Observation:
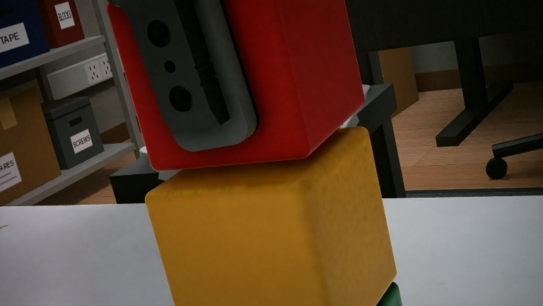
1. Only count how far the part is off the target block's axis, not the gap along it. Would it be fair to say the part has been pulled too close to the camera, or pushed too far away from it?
pushed
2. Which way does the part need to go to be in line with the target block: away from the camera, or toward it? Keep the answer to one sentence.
It needs to go toward the camera.
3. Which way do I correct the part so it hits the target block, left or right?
left
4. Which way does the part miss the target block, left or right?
right
